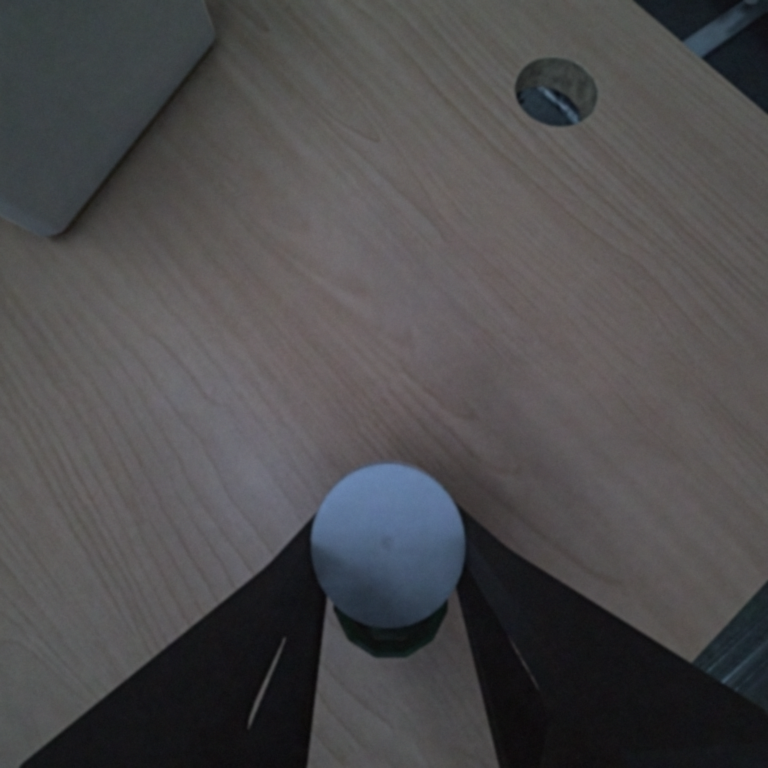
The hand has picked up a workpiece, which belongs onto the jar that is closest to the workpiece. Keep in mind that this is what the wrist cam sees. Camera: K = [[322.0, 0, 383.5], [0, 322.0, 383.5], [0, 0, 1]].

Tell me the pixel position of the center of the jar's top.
x=390, y=594
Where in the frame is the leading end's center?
x=387, y=532
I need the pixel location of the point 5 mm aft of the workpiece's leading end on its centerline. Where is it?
x=387, y=538
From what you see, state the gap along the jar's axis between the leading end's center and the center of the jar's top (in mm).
7.2 mm
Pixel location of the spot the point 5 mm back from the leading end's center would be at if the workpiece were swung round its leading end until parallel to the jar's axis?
x=388, y=538
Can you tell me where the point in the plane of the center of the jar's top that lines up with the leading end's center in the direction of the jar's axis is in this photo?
x=387, y=525
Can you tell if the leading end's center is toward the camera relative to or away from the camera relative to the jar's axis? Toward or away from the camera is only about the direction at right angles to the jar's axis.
Toward
